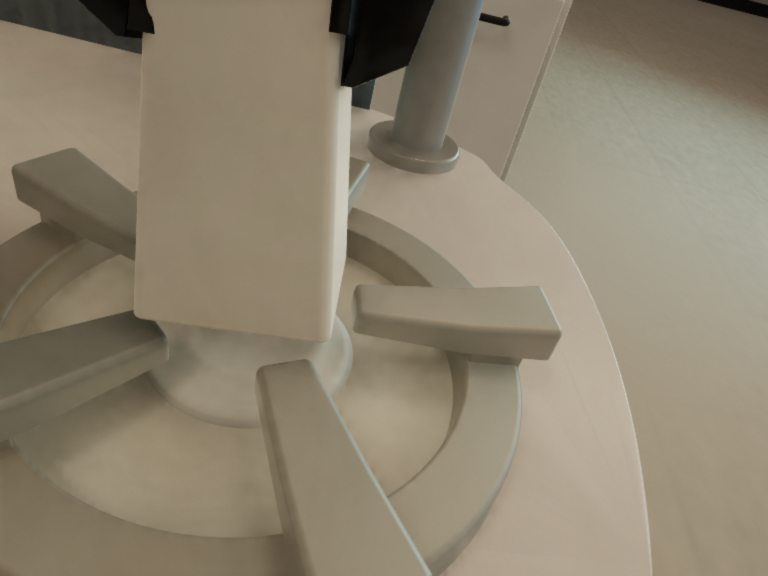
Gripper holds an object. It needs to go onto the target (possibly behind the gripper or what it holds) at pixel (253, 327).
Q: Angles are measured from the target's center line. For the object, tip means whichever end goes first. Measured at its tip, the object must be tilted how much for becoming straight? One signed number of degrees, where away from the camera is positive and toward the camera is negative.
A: +7.7°

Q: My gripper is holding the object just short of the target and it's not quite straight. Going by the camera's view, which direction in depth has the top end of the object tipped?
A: Away from the camera

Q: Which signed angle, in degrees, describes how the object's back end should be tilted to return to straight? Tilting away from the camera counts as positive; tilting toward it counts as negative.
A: -7.7°

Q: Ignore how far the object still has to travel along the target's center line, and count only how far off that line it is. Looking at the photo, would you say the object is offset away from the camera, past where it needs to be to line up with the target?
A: No

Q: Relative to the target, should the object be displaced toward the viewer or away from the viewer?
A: Away from the viewer

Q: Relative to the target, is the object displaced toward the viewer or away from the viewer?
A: Toward the viewer

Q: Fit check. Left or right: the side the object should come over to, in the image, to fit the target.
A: Right

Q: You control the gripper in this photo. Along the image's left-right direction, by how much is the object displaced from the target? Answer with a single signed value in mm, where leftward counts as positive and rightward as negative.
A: +1 mm

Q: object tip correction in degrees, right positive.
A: -2.2

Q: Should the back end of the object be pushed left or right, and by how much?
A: Right, 2.2°

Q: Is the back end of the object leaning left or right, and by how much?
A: Left, 2.2°
